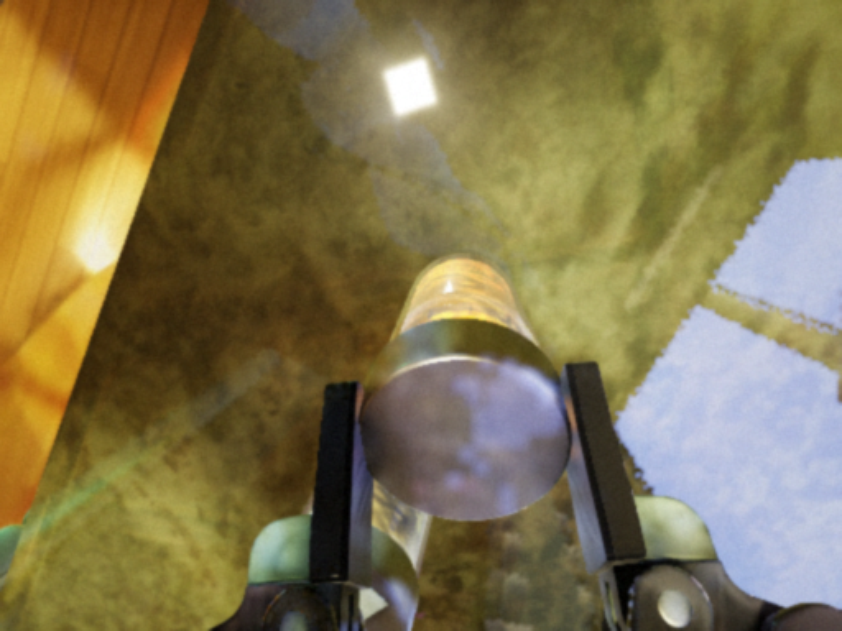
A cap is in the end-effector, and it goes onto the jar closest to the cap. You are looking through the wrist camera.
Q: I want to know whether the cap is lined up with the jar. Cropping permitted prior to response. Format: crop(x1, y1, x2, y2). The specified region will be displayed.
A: crop(260, 190, 640, 570)
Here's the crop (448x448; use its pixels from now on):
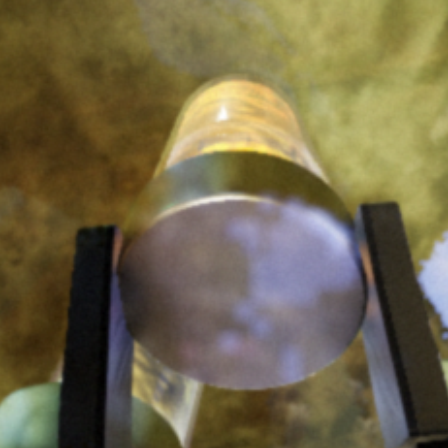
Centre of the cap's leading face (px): [238, 253]
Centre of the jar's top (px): [239, 235]
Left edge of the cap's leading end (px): [119, 244]
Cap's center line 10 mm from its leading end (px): [237, 289]
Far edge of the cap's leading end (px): [229, 339]
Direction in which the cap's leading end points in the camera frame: [0.09, -0.48, 0.87]
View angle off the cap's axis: 39 deg
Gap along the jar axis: 8.2 mm
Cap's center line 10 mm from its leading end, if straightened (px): [236, 276]
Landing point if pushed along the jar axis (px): [239, 238]
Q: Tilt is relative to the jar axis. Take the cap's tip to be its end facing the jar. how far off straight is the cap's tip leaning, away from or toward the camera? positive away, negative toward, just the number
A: -16°
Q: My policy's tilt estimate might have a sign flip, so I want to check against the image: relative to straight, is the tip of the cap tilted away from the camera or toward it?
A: The tip is tilted toward the camera.
